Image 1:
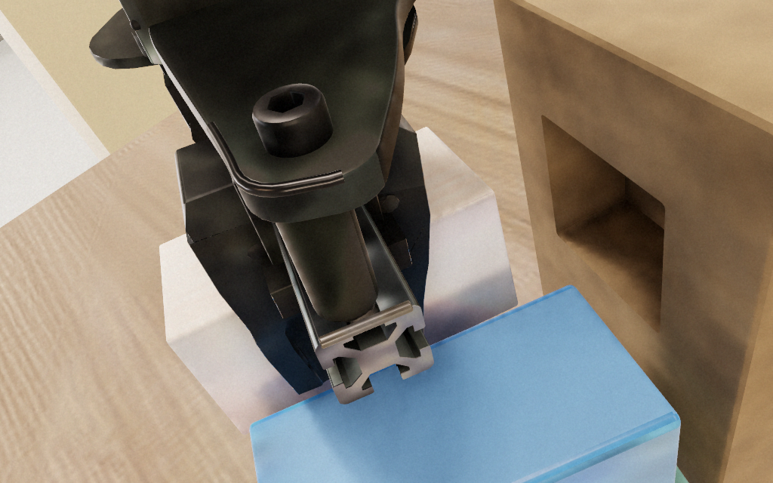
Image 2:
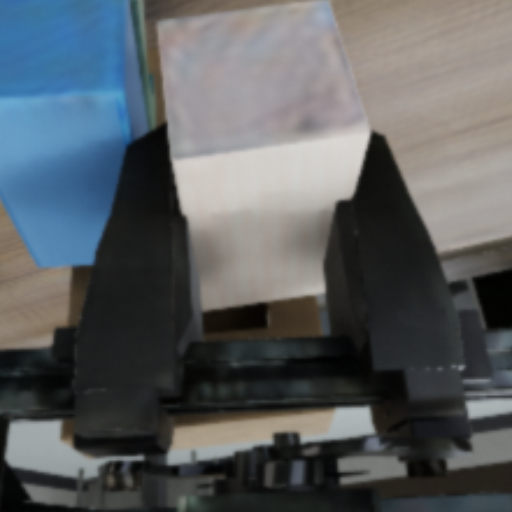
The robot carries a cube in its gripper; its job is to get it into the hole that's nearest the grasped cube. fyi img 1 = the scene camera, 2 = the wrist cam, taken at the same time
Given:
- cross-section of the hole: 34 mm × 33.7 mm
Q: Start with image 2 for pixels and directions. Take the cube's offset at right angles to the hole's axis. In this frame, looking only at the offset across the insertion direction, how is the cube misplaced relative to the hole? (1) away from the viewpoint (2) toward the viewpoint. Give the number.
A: 2

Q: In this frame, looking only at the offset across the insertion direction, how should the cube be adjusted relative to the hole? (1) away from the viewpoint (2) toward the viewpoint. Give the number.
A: 1

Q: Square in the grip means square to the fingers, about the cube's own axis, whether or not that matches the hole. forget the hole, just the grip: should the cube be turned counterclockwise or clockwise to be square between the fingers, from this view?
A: clockwise

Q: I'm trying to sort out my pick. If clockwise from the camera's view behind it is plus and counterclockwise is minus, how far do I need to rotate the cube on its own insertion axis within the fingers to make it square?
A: 6°

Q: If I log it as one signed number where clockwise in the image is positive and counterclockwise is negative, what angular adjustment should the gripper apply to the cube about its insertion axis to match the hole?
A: 3°

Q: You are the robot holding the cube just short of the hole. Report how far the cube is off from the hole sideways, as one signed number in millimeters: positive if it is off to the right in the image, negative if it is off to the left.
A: +15 mm

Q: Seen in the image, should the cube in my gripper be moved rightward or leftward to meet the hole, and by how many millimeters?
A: Leftward, 15 mm

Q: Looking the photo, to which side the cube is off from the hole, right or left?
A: Right
